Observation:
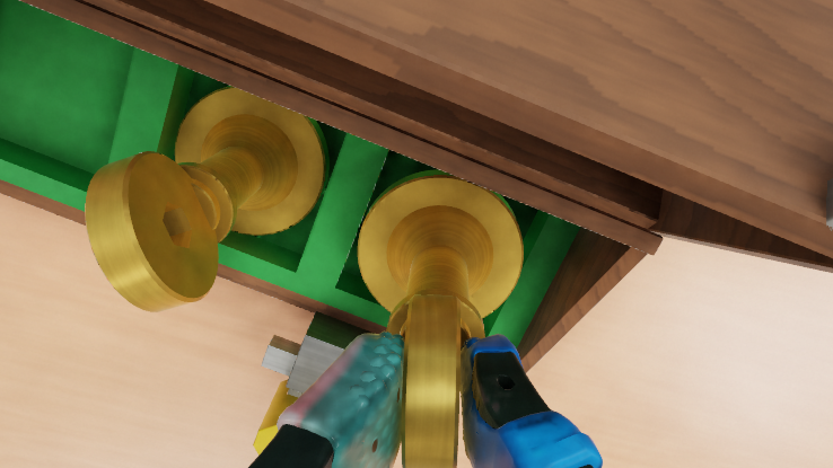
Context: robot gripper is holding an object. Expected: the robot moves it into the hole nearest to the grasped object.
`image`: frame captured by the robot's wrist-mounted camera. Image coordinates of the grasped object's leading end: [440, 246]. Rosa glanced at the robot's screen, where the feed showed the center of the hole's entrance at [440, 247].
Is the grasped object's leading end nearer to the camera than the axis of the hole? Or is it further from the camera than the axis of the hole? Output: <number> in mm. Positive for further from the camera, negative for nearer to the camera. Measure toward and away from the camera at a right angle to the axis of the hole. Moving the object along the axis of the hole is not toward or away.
-1.8
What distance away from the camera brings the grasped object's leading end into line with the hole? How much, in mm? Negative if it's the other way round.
1.8
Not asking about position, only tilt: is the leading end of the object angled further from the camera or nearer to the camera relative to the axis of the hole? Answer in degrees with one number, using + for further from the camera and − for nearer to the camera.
-1
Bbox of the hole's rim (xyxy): [333, 138, 555, 346]
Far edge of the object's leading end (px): [436, 318]
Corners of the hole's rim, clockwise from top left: [392, 138], [555, 204], [484, 346], [333, 288]
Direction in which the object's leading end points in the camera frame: [0.07, -0.34, 0.94]
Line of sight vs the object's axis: 22°
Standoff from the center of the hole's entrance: 4.2 mm
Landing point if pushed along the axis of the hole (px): [440, 241]
